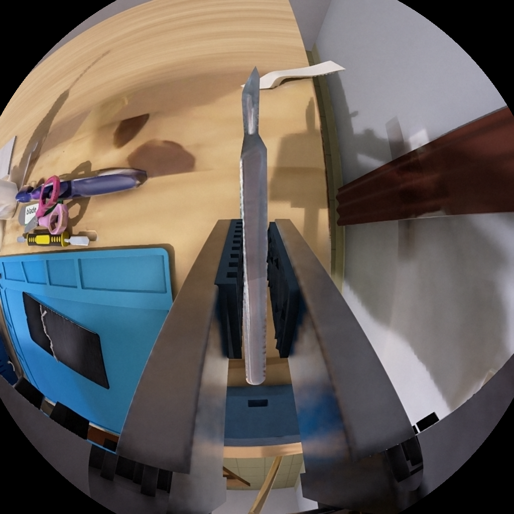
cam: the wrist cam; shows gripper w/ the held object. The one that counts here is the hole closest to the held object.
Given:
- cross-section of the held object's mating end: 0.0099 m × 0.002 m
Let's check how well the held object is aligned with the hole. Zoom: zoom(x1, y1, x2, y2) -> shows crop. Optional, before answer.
zoom(210, 340, 320, 450)
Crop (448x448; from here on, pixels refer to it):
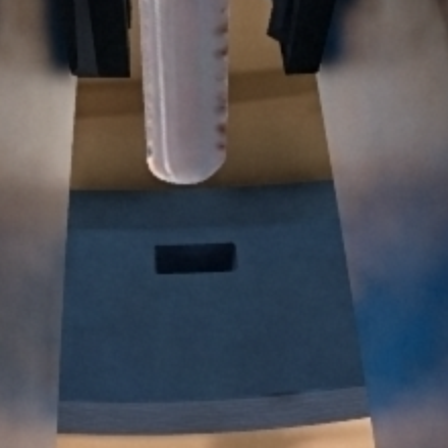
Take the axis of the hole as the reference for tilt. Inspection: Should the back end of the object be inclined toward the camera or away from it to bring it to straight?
The back end should be inclined 14.1° toward the camera.
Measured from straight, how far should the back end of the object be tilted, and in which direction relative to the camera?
14.1°, toward the camera
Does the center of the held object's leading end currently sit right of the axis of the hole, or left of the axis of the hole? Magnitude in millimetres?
Left, 1.5 mm
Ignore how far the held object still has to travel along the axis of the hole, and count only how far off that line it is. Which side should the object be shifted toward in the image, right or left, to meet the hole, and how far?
Right, 1.5 mm
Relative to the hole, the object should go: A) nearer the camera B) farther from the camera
B
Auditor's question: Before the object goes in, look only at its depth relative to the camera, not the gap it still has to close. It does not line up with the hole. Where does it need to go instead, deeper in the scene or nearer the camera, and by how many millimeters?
Deeper in the scene, 1.7 mm
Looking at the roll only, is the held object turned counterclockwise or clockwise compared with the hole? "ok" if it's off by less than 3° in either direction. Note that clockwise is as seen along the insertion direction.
ok
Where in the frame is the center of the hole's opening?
x=195, y=258
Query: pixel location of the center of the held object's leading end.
x=184, y=180
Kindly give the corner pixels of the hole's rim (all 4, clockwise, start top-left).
x=153, y=245, x=235, y=242, x=238, y=270, x=153, y=274
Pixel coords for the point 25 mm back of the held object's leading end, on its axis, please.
x=182, y=34
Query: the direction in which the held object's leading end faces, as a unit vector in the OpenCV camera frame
[0.01, 0.98, 0.20]
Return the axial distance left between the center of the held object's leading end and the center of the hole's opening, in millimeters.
32.0 mm
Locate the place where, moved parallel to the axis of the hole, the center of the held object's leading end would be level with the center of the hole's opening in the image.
x=185, y=267
